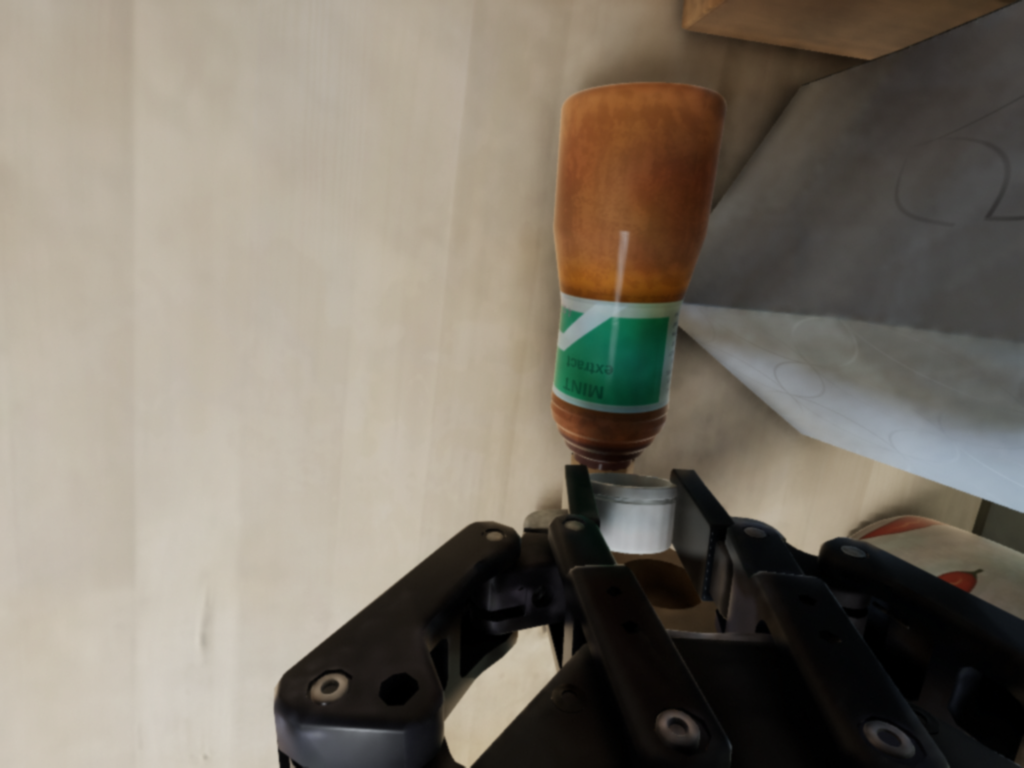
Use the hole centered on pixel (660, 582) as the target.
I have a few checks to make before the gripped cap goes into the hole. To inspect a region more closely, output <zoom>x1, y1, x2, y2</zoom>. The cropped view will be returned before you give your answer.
<zoom>460, 410, 810, 760</zoom>
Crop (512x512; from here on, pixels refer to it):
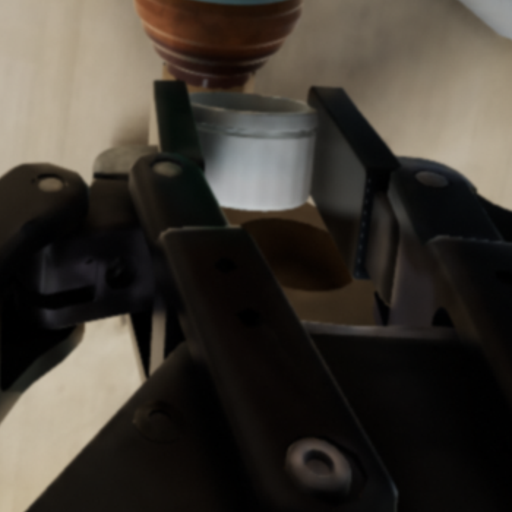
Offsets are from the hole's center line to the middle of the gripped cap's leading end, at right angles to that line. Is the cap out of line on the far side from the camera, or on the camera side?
On the camera side, 19.9 mm.
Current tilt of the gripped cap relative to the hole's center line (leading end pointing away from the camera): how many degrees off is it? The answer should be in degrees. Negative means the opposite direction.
-13
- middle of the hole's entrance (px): [292, 251]
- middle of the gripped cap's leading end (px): [241, 194]
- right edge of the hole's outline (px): [359, 265]
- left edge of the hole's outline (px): [228, 238]
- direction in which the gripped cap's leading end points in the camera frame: [-0.05, 1.00, -0.03]
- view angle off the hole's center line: 59 deg
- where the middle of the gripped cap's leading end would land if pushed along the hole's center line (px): [231, 288]
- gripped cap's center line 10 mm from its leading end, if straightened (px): [246, 150]
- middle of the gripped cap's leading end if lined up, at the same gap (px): [303, 164]
